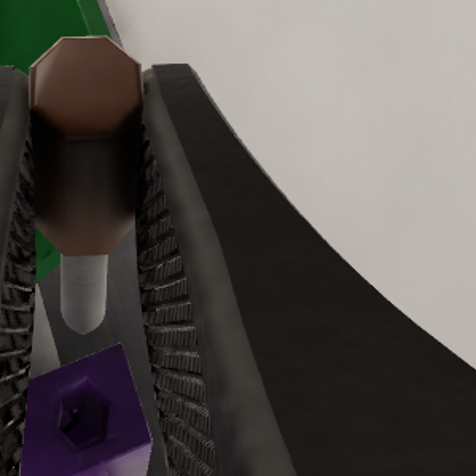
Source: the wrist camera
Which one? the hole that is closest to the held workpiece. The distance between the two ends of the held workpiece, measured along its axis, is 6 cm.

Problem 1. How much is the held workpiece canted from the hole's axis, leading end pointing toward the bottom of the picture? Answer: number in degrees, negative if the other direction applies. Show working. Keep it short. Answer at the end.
Leading end at (83, 326)
50 mm back along its center line: (85, 133)
If it were straight, that would be at (86, 162)
The difference has a component of 29.1 px toward the top of the picture
At about 9.34 px/mm, that's 29.1 / 9.34 = 3.1 mm
Its top leans asin(3.1 / 50) = 4° that way, so its leading end points toward the bottom of the picture
So: 4

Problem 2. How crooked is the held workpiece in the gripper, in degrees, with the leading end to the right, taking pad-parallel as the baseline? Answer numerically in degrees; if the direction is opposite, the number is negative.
0

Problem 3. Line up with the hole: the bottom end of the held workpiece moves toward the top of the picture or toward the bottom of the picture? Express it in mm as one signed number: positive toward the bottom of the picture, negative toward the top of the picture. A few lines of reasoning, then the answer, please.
Leading end at (83, 326), hole at (80, 414)
Gap along the axis ≈ 29.5 mm
Pushed straight in, it lands at (81, 392)
Its miss has a component of 22.1 px toward the top of the picture
Scale that way ≈ 7.75 px/mm
Offset = 22.1 / 7.75 = 2.9 mm
So: 2.9
